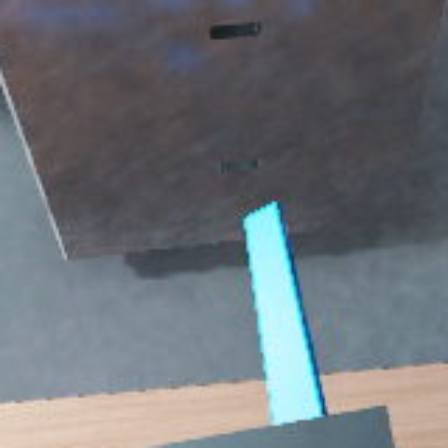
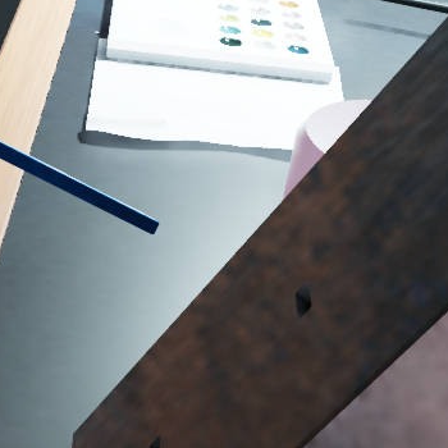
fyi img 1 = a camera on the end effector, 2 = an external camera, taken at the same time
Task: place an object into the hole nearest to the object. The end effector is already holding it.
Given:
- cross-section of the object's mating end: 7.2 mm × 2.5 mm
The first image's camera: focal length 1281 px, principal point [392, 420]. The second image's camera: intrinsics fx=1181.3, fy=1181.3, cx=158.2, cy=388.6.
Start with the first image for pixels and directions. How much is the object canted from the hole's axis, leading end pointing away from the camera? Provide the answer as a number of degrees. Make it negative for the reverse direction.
-6
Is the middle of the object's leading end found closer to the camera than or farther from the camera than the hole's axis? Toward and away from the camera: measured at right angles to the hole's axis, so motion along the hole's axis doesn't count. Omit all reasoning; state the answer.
farther
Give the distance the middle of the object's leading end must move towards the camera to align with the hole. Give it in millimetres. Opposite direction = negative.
3.7
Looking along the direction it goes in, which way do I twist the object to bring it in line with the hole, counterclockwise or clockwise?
Twist it 26° clockwise.
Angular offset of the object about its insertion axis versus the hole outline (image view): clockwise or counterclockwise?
counterclockwise
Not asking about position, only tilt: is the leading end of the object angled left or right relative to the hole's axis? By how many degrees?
left, 1 degree
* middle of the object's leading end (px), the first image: [262, 208]
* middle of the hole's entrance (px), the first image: [235, 31]
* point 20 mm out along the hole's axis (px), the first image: [253, 141]
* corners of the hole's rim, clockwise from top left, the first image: [208, 27], [261, 21], [261, 35], [209, 40]
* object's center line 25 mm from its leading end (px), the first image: [290, 361]
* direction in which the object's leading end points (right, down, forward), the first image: [-0.19, -0.97, 0.18]
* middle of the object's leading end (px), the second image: [153, 227]
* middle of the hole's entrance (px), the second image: [303, 299]
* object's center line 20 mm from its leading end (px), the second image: [47, 173]
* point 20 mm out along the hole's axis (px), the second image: [212, 241]
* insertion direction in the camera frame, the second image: [0.81, 0.47, 0.36]
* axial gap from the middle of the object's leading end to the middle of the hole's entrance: 29.7 mm
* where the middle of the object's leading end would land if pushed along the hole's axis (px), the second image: [289, 314]
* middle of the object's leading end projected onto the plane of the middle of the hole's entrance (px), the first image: [236, 44]
